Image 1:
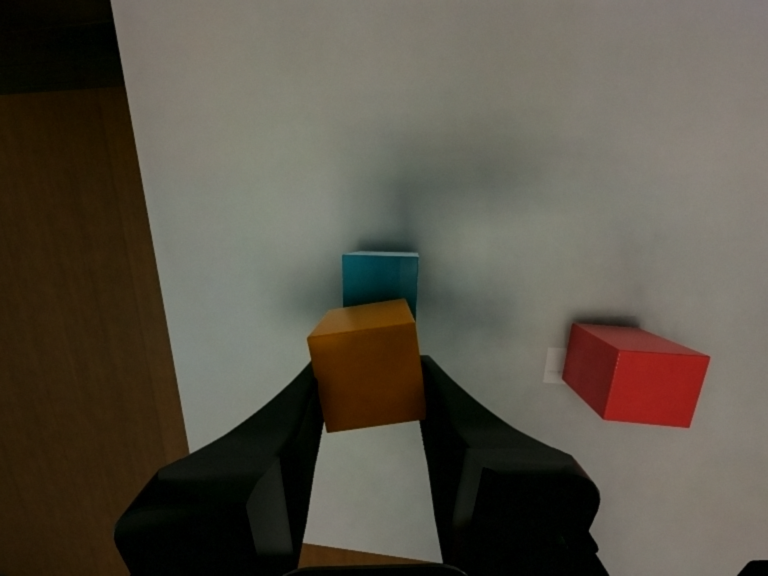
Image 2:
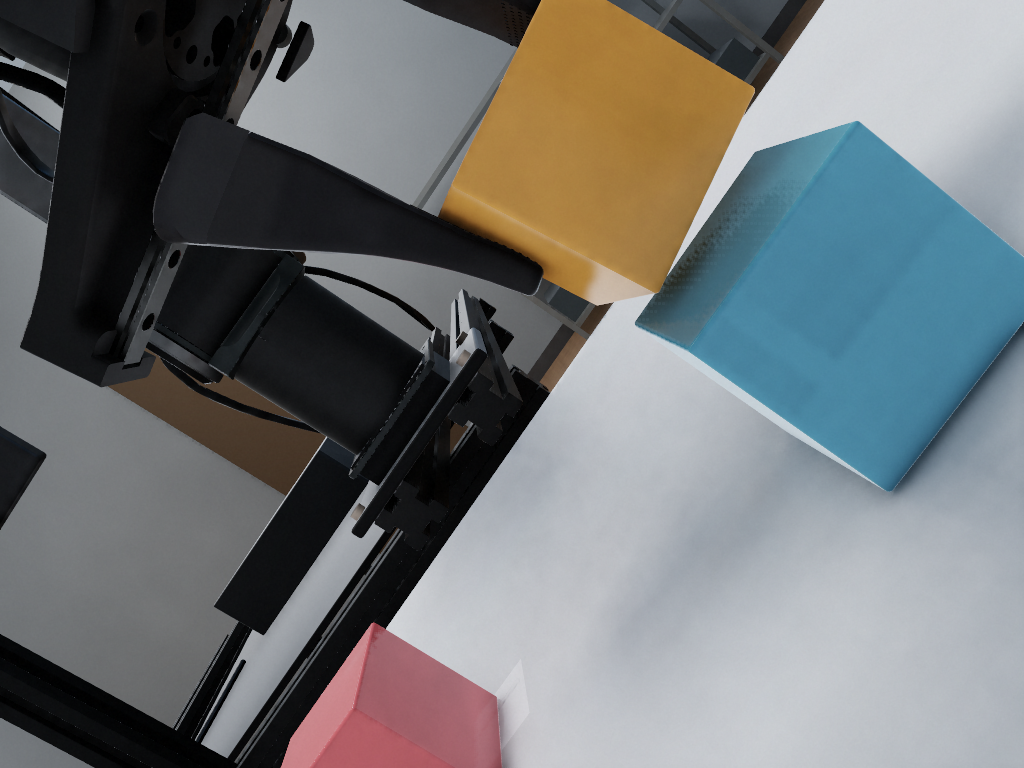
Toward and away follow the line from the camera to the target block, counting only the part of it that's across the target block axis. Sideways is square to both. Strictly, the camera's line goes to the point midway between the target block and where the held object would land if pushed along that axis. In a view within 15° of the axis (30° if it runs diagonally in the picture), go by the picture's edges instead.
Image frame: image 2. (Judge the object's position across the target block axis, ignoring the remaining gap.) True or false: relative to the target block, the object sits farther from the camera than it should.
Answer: True
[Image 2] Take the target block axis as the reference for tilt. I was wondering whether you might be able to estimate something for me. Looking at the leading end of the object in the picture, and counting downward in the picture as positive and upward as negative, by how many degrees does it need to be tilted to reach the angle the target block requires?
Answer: +7.3°
